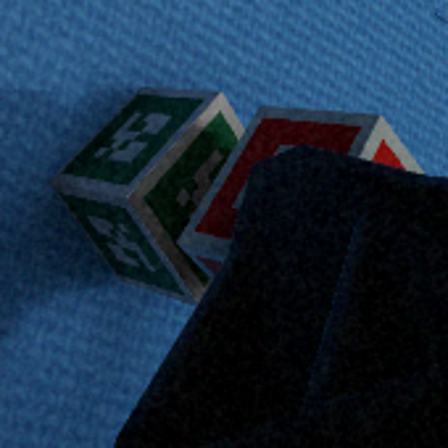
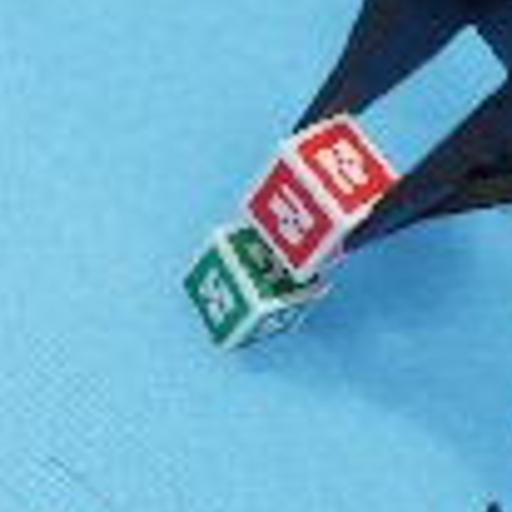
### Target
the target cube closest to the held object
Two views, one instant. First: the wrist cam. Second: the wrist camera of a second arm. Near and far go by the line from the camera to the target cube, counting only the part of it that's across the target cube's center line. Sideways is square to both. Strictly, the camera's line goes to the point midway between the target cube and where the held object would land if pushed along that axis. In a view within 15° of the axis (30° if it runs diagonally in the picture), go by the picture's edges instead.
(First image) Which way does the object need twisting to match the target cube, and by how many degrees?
Clockwise, 9°
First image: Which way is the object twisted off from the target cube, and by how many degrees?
Counterclockwise, 9°
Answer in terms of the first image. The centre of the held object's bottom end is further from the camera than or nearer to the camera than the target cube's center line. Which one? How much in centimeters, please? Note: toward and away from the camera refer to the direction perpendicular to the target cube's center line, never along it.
Nearer, 0.05 cm
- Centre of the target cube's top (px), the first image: [212, 196]
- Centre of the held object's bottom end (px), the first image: [263, 218]
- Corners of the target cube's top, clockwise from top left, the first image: [222, 89], [286, 195], [202, 310], [125, 198]
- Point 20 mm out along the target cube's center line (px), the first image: [274, 208]
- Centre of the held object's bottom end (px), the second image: [299, 225]
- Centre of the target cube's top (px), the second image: [272, 258]
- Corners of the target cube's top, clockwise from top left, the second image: [212, 228], [283, 205], [332, 287], [260, 313]
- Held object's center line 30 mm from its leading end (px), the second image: [341, 171]
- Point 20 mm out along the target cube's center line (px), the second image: [299, 225]
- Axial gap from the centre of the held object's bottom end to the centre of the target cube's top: 1.78 cm
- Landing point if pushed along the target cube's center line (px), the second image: [276, 254]
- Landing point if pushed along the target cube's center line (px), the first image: [208, 206]
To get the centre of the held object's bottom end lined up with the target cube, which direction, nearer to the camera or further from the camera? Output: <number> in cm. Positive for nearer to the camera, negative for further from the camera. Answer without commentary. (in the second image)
0.23
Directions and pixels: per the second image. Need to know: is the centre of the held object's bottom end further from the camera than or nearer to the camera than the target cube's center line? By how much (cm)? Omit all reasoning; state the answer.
Further, 0.23 cm
